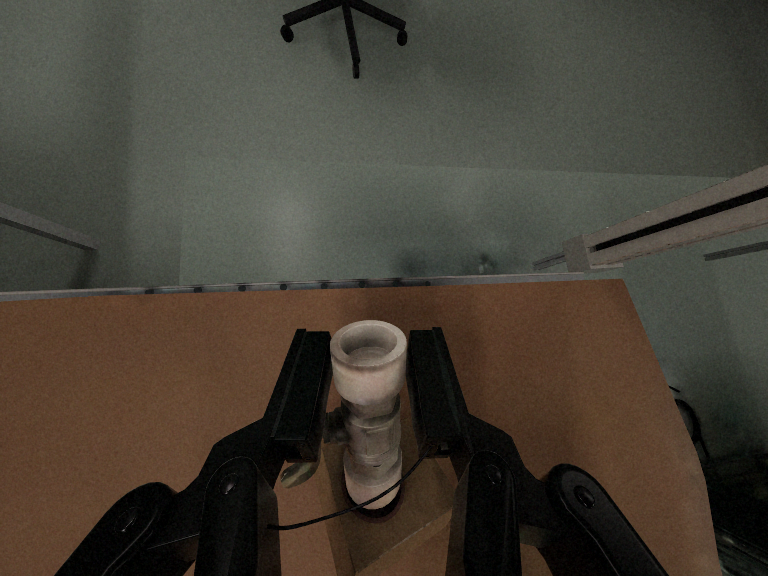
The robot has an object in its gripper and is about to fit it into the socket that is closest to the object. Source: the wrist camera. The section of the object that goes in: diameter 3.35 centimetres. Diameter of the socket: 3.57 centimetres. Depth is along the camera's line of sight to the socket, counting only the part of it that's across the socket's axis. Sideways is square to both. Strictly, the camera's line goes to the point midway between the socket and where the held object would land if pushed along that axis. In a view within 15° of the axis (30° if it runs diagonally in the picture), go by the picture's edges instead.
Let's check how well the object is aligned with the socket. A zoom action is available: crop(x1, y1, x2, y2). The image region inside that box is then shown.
crop(270, 276, 570, 576)
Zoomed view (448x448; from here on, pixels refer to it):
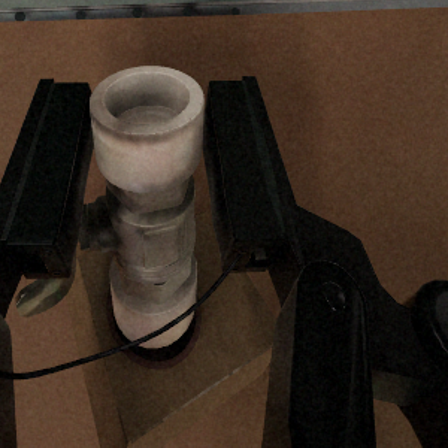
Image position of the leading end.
[154, 297]
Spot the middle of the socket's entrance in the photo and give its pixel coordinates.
[154, 306]
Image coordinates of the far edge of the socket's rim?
[169, 266]
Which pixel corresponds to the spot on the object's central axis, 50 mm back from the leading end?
[151, 212]
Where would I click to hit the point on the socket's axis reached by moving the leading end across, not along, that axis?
[158, 297]
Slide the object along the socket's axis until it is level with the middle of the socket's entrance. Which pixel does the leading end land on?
[151, 306]
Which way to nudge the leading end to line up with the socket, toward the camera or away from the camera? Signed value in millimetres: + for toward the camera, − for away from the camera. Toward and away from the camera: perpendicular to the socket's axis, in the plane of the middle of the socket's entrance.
-0.9
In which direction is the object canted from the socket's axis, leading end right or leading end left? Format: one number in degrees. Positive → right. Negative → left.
13
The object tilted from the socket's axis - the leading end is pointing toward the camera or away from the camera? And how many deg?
Away, 6°
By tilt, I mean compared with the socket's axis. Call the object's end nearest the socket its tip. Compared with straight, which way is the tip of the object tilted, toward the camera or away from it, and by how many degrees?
Away from the camera, 6°
